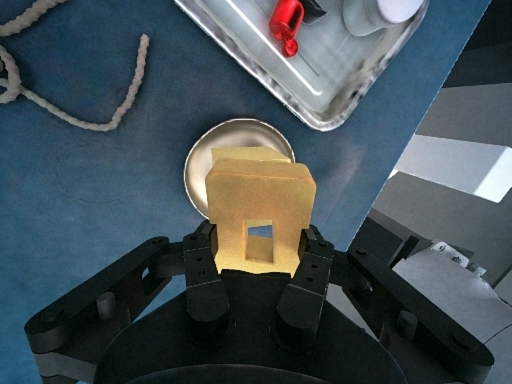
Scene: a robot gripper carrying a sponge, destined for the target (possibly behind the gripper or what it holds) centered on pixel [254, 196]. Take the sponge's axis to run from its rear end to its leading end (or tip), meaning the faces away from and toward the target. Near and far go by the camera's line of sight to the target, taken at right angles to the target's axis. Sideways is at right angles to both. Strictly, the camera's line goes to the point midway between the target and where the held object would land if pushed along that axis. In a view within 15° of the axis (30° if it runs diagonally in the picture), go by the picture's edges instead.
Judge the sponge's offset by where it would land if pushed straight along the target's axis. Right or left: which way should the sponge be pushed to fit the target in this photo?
It should be pushed to the right.
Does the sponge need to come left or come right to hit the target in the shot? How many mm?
Right, 5.2 mm
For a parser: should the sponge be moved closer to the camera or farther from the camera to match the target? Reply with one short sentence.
It should be moved closer to the camera.
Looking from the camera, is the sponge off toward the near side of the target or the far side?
Far side
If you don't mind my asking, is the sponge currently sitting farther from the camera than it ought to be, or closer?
farther
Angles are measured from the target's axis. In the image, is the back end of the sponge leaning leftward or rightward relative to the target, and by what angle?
Leftward, 17.5°
